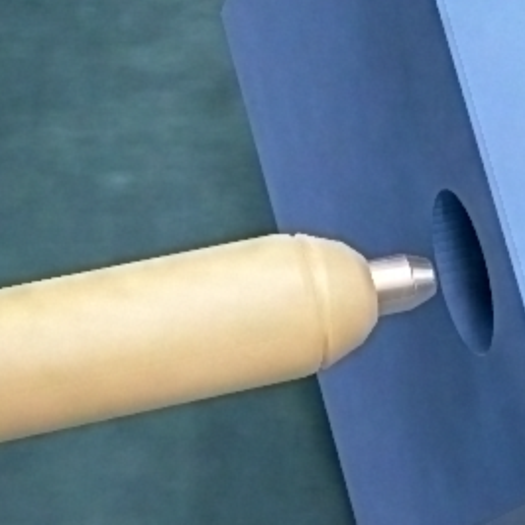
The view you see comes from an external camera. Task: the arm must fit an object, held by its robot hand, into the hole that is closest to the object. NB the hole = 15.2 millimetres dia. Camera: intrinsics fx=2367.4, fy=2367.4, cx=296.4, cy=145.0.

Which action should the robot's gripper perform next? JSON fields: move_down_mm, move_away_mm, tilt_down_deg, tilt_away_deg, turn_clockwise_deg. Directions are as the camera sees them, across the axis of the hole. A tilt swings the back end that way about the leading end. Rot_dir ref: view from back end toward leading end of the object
{"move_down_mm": 0.3, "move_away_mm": 0.5, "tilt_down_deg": 1, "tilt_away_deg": 1, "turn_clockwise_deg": 0}
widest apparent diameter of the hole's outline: 171 px
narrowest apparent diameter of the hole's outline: 49 px
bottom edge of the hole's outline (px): [481, 355]
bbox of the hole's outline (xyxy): [432, 189, 493, 355]
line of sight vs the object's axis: 74 degrees
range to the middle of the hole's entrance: 21.3 cm
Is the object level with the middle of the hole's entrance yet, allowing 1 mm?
no
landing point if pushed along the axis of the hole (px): [462, 269]
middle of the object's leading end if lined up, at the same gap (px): [431, 279]
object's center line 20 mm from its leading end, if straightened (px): [217, 325]
